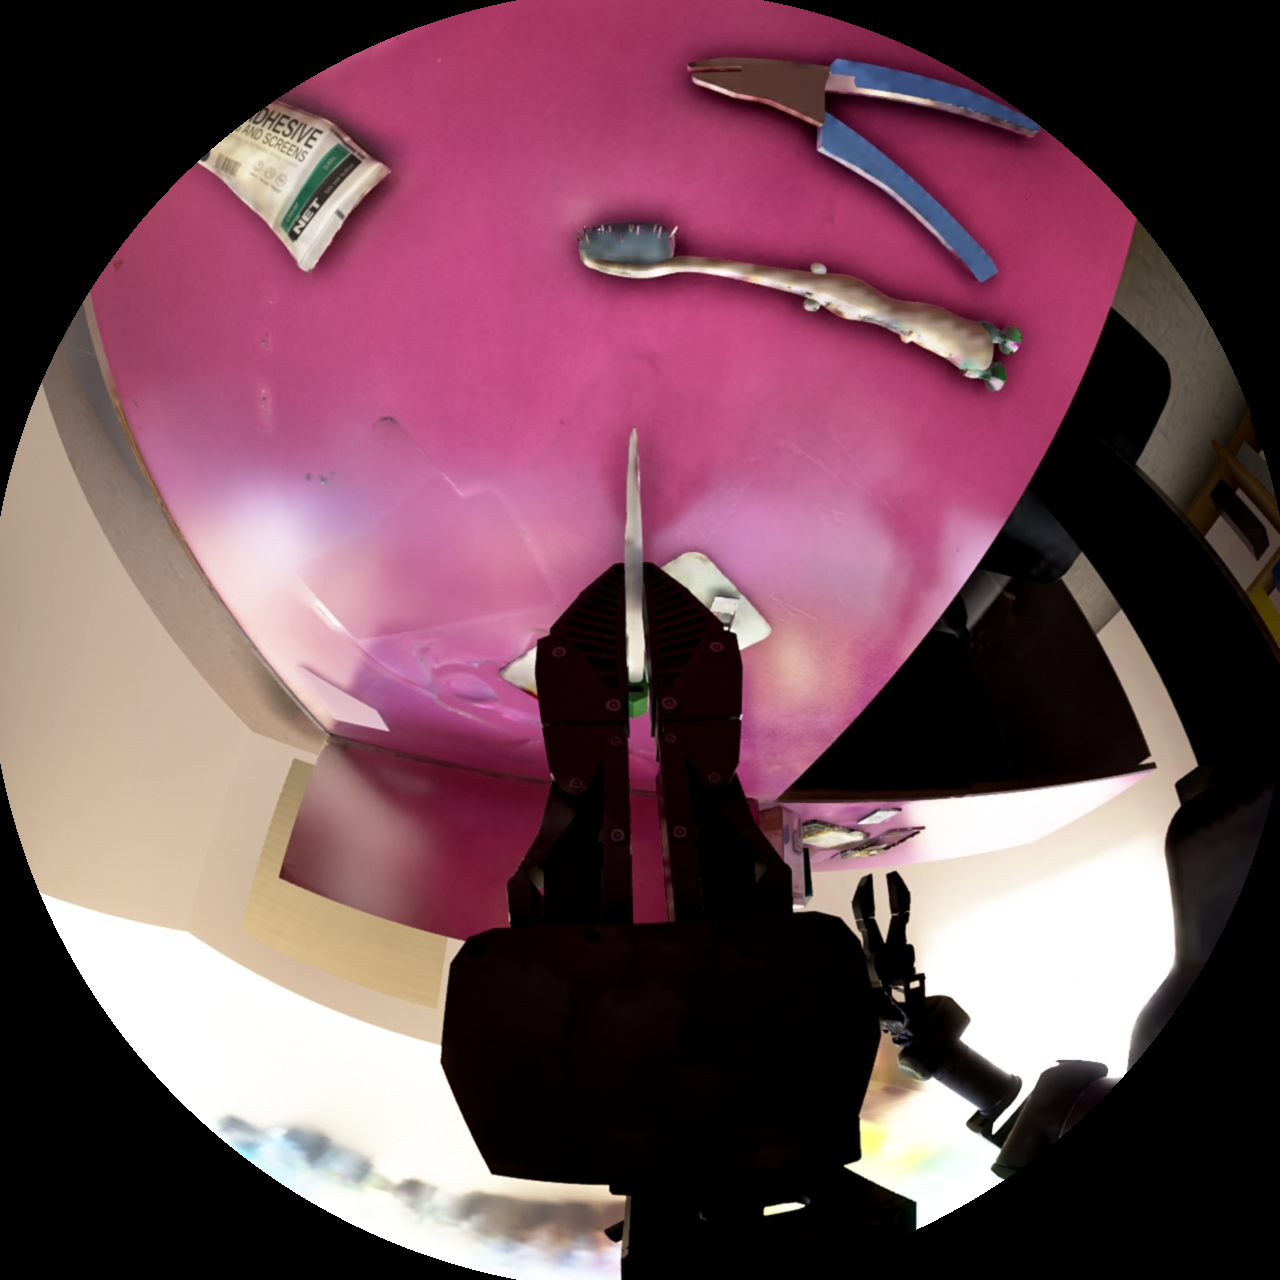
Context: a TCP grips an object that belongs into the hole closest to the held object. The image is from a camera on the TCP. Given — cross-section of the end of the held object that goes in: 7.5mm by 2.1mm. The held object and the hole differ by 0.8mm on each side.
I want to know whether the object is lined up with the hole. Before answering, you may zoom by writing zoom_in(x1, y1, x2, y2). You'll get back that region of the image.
zoom_in(580, 640, 680, 740)
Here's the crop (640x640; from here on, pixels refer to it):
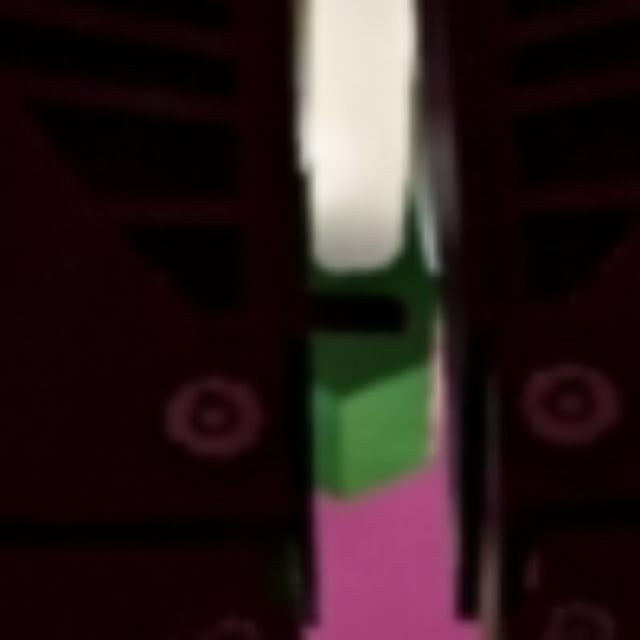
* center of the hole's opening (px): (348,312)
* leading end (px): (355,260)
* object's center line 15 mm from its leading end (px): (354,151)
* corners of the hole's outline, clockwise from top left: (294,290), (404,296), (402,334), (291,328)
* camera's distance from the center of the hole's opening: 23.5 cm
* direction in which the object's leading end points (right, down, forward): [-0.01, 0.64, 0.77]
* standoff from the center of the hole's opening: 1.5 mm
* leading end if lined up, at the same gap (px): (348,302)
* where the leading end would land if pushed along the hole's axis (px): (355,271)
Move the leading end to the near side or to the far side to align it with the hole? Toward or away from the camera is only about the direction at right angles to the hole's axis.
near side
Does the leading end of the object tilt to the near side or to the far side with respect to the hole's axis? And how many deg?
0°
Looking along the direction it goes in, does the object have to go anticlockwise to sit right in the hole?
No
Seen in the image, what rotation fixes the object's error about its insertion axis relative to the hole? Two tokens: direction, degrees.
clockwise 8
